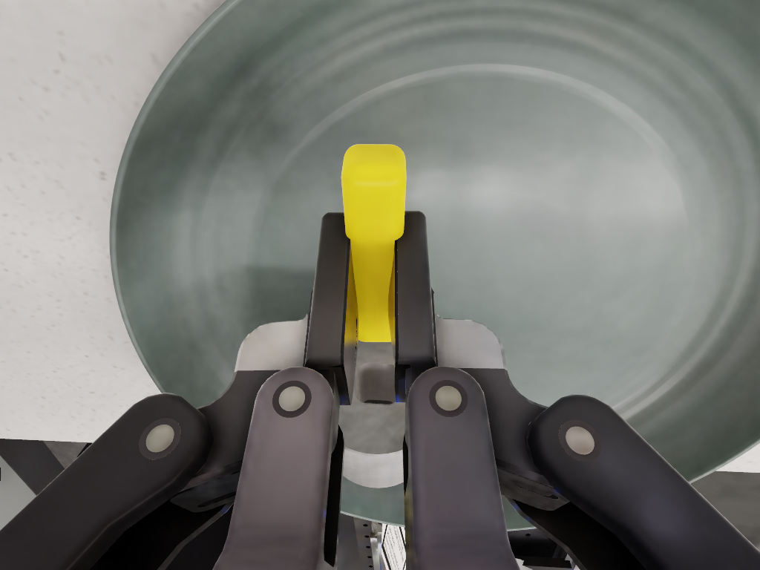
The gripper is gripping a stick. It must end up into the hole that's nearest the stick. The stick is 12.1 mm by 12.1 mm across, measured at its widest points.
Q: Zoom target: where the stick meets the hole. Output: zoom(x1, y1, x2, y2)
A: zoom(250, 160, 540, 450)
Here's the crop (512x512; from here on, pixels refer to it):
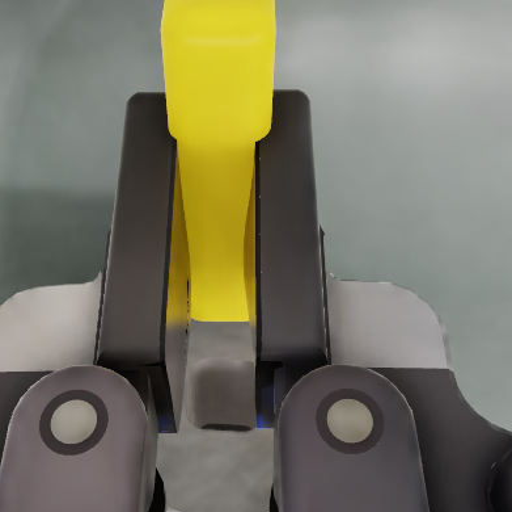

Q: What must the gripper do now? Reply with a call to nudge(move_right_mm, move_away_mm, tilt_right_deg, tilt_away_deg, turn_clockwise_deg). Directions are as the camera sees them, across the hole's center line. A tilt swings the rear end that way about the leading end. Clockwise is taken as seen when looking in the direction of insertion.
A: nudge(0.0, -2.5, 0, -5, 3)

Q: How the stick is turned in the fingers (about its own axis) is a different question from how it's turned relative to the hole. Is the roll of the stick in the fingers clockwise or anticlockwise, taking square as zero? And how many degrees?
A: 1° clockwise

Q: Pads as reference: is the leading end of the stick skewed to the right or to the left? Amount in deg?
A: 0°

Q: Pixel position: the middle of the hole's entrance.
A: [224, 393]

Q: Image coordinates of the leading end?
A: [223, 297]

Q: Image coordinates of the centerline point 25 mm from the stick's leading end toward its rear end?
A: [221, 181]

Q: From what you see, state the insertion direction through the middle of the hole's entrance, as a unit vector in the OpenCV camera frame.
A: [0.00, 0.61, 0.79]

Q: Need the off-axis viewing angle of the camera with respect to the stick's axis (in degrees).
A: 37

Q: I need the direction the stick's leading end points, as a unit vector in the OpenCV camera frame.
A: [0.00, 0.68, 0.73]

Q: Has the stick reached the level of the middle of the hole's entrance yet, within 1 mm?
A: No

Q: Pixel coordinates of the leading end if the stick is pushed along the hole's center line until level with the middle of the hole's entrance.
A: [224, 381]

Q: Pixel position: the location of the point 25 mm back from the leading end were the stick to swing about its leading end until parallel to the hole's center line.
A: [221, 195]

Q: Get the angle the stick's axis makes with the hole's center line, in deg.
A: 5
